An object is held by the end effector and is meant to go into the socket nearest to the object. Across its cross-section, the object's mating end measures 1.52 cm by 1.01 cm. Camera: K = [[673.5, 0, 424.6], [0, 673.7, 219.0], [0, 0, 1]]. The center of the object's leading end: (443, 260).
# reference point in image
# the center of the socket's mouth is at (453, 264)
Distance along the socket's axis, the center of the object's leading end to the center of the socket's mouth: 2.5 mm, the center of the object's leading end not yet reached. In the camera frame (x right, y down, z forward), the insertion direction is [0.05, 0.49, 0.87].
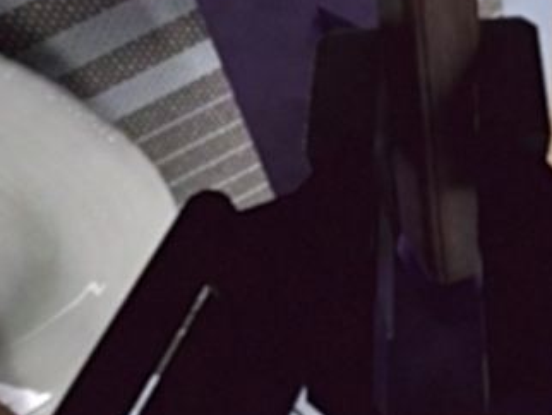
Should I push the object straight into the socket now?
Not yet. Tilt the object's back end 22° closer to the camera, pivoting on its leading end. Then push it straight in.
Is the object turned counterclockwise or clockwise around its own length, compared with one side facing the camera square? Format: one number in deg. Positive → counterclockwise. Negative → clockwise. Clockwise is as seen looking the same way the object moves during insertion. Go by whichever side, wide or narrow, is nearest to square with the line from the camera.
21
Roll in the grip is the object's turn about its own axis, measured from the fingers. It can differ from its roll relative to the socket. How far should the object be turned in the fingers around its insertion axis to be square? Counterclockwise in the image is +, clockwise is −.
-24°
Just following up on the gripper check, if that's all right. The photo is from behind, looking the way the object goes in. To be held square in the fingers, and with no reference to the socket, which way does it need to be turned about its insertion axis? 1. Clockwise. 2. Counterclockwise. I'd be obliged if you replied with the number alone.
1
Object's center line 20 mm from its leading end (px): (436, 157)
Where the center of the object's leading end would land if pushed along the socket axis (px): (443, 266)
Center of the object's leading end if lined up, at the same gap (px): (453, 258)
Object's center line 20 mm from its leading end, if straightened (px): (440, 196)
